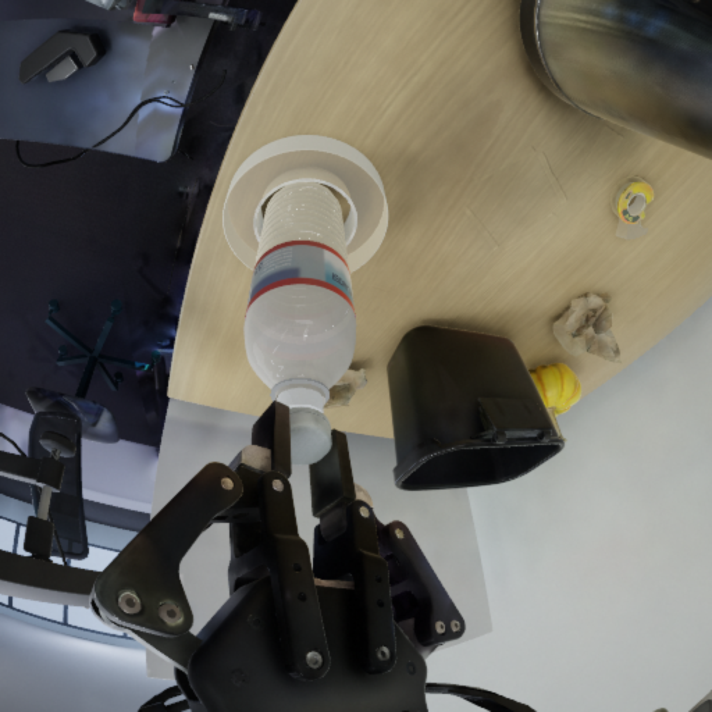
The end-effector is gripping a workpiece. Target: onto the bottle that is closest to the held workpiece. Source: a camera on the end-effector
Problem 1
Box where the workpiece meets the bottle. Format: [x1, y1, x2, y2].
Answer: [240, 380, 380, 520]
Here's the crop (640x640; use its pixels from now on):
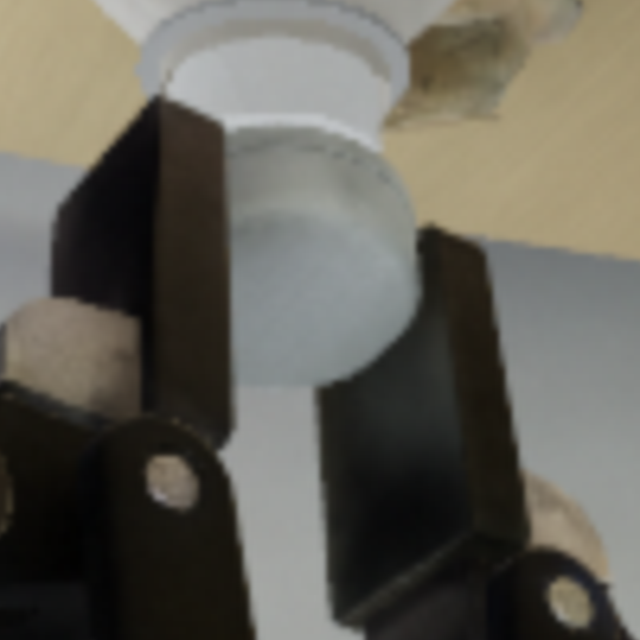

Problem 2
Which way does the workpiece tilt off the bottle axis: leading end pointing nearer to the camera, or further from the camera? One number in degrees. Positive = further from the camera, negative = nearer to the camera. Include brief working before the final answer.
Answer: If it were straight, the workpiece would be seen about 64° from end-on
It's seen about 45° from end-on
Its tail end leans 64 - 45 = 19° nearer to the camera, so its leading end points further from the camera
Answer: 19

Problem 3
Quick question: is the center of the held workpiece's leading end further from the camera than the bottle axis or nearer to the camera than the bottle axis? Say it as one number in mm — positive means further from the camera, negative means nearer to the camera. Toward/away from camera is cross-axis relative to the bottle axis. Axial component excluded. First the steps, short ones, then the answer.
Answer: Leading end at (275, 224), bottle at (274, 165)
Gap along the axis ≈ 7.0 mm
Pushed straight on, it lands at (274, 164)
Its miss has a component of 0.6 px nearer to the camera
Scale that way ≈ 4.53 px/mm
Offset = 0.6 / 4.53 = 0.1 mm
Answer: -0.1

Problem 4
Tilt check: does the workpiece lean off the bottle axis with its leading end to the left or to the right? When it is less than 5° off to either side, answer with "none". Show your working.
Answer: Leading end at (275, 224)
10 mm back along its center line: (281, 297)
If it were straight, that would be at (277, 315)
The difference has a component of 4.3 px to the right
At about 10.3 px/mm, that's 4.3 / 10.3 = 0.4 mm
Its tail end leans asin(0.4 / 10) = 2° that way, so its leading end points to the left
Answer: none
